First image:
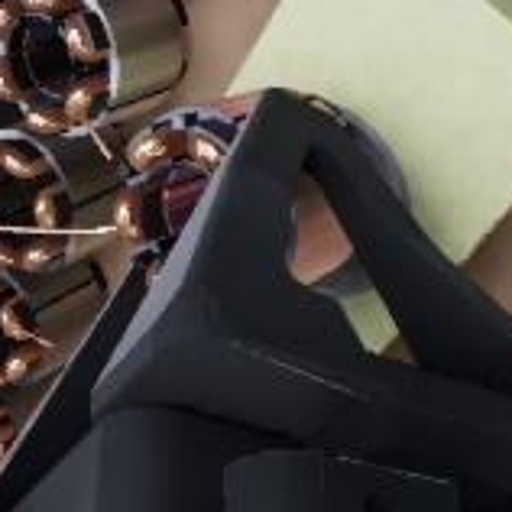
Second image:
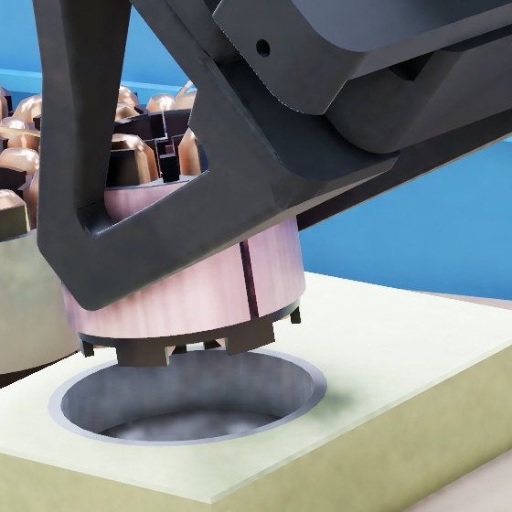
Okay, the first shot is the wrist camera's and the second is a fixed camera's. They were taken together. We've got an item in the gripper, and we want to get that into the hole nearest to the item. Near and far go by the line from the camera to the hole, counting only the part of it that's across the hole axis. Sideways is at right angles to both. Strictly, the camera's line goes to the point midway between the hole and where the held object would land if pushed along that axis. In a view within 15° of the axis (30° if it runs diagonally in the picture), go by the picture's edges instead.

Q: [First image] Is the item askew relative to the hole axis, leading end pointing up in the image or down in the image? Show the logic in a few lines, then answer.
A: Leading end at (298, 178)
30 mm back along its center line: (199, 217)
If it were straight, that would be at (209, 232)
The difference has a component of 18.7 px up in the image
At about 5.91 px/mm, that's 18.7 / 5.91 = 3.2 mm
Its rear end leans asin(3.2 / 30) = 6° that way, so its leading end points down in the image
Answer: down
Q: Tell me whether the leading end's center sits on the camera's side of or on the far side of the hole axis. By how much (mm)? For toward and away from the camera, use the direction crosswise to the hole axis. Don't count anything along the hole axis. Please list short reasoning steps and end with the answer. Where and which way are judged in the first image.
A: The first image: leading end at (298, 178), hole at (314, 200)
The second image: leading end at (191, 333), hole at (187, 394)
Let g be the gap along the axis, d the offset away from the first image's camera, and s the offset downward in the first image
s ≈ -5.4 mm
In the first image it looks 0.2 mm out along the axis: 0.58 g + 0.81 d + 0.02 s = 0.2
In the second image it looks 9.3 mm out along the axis: 0.94 g - 0.18 d - 0.3 s = 9.3
Solving: g = 7.2 mm, d = -4.8 mm
Answer: camera's side, 4.8 mm
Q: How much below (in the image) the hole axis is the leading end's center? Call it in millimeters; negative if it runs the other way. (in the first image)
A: -5.4
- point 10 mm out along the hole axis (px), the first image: (289, 217)
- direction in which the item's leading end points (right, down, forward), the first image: [0.64, -0.15, 0.75]
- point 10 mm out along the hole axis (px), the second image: (181, 333)
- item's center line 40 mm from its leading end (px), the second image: (153, 83)
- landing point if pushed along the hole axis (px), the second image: (195, 377)
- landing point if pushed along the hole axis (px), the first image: (316, 167)
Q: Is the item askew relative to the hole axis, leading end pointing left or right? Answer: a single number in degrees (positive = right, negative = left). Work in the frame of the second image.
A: +4
